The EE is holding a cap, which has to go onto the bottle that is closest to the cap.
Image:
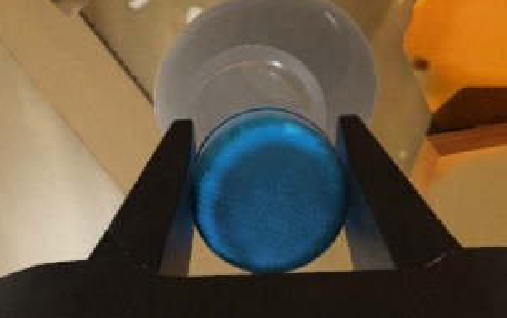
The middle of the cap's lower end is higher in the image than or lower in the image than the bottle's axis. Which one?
lower
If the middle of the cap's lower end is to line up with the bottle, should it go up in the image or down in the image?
up
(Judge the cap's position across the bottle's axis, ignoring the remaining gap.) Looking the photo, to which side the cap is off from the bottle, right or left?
Right
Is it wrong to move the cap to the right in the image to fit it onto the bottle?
Yes
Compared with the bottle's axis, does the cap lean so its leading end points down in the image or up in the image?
down
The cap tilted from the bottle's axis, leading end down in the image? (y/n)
yes
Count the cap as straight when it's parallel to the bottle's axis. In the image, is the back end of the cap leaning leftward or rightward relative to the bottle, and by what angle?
Rightward, 5°
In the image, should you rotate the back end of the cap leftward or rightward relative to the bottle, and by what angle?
Leftward, 5°
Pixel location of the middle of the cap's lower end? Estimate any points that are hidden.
(266, 181)
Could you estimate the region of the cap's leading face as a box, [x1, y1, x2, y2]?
[191, 106, 340, 253]
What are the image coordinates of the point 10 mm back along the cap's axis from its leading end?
(269, 191)
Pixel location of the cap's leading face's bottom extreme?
(266, 254)
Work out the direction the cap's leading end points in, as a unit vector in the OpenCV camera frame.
[-0.04, -0.07, 1.00]
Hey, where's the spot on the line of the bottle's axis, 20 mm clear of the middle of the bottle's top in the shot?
(239, 148)
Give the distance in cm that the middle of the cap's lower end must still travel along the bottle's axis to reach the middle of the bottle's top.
Unclear when looking along the axis: roughly 0.2 to 1.9 cm. A look from the side would help.
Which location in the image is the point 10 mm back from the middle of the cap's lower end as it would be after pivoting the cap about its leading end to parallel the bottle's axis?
(264, 195)
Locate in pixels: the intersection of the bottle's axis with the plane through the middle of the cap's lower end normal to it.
(245, 129)
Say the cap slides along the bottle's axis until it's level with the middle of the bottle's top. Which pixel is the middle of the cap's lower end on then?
(267, 175)
